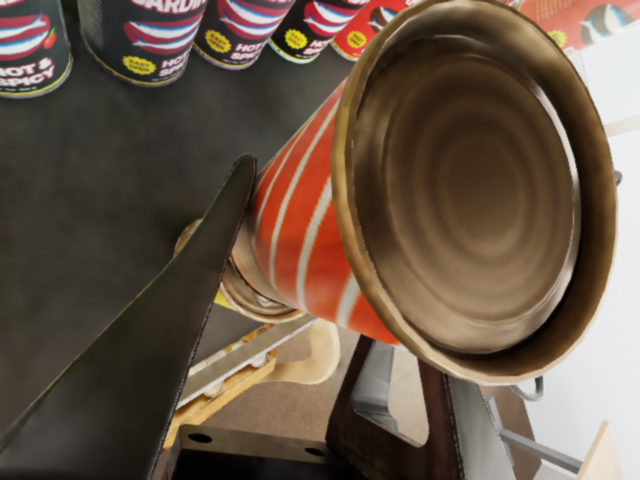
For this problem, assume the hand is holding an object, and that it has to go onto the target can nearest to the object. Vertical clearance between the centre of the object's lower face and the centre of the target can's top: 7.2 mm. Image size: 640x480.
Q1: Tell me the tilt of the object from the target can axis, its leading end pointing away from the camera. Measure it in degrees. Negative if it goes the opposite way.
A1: 9
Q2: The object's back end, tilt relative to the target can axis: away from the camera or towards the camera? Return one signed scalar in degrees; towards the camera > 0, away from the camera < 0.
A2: 9
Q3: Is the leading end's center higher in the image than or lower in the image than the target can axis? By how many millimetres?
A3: Higher, 6.8 mm
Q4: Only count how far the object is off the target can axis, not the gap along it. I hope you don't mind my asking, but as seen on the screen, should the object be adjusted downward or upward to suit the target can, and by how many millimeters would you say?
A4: Downward, 6.8 mm
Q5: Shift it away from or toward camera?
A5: Toward
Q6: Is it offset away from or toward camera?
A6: Away
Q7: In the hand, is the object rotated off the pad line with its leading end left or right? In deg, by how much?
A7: 0°
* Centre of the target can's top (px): (281, 254)
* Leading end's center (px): (297, 235)
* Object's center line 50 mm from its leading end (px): (366, 219)
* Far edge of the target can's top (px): (337, 247)
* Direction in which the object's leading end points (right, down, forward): [-0.40, 0.06, 0.91]
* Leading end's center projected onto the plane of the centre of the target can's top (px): (288, 236)
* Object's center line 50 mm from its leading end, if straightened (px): (391, 220)
